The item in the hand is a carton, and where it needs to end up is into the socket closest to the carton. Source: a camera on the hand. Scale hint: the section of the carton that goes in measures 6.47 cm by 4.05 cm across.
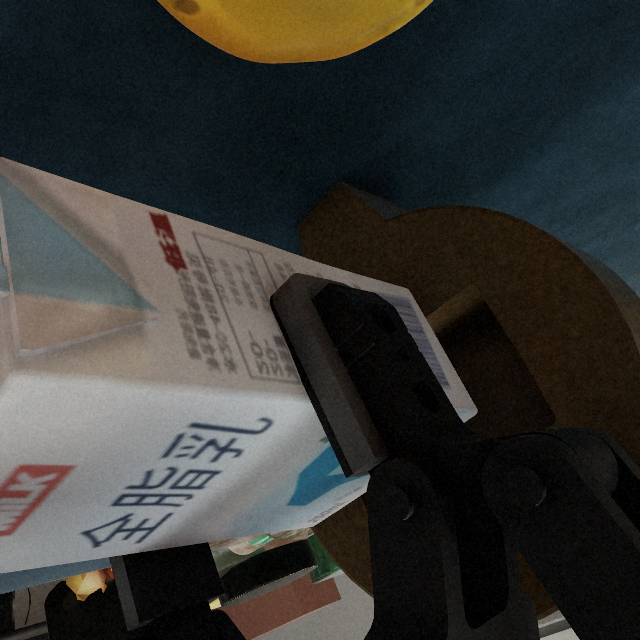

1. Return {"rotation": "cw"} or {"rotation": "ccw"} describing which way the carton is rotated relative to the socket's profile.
{"rotation": "ccw"}
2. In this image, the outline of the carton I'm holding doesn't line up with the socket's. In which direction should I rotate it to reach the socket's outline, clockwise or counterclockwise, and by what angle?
Clockwise, 2.8°.
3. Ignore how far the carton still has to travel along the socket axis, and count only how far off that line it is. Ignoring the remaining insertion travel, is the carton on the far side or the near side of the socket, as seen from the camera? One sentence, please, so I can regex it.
It is on the far side.
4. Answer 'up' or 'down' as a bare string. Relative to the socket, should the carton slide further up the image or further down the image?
down
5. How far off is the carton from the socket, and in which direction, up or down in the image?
0.6 mm up
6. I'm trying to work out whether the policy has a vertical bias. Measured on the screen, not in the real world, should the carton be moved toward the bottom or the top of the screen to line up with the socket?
Bottom
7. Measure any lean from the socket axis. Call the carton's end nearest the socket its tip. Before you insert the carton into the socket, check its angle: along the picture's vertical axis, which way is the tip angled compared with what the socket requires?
Down
